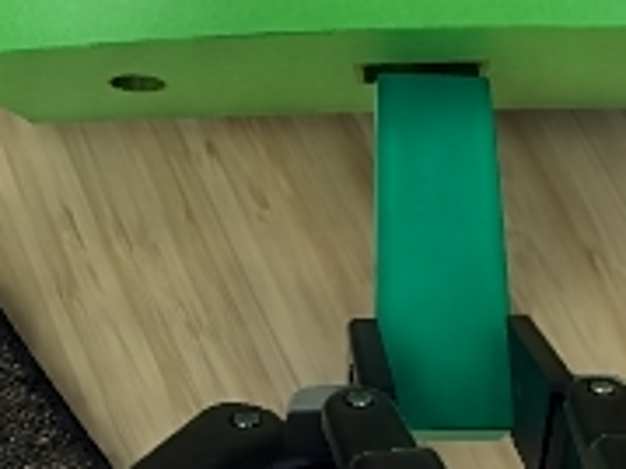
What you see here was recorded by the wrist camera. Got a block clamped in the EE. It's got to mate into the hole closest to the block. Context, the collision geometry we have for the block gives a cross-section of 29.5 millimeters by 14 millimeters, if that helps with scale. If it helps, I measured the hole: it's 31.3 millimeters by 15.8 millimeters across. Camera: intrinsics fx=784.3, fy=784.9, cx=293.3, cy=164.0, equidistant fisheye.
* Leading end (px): (430, 88)
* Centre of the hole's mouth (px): (421, 72)
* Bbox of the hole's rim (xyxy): [360, 61, 482, 83]
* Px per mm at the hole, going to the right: 3.8
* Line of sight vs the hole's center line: 72 deg
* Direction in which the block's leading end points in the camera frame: [0.05, -0.85, 0.52]
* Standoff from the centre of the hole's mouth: 0.0044 m
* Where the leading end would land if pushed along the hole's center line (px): (430, 72)
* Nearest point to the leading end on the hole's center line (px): (421, 88)
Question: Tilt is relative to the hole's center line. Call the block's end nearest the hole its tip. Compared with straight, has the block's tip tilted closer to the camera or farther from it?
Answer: Farther from the camera.
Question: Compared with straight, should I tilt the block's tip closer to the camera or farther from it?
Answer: Closer to the camera.
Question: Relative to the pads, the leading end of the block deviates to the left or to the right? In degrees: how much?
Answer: Right, 3 deg
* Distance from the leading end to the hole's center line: 0.0024 m
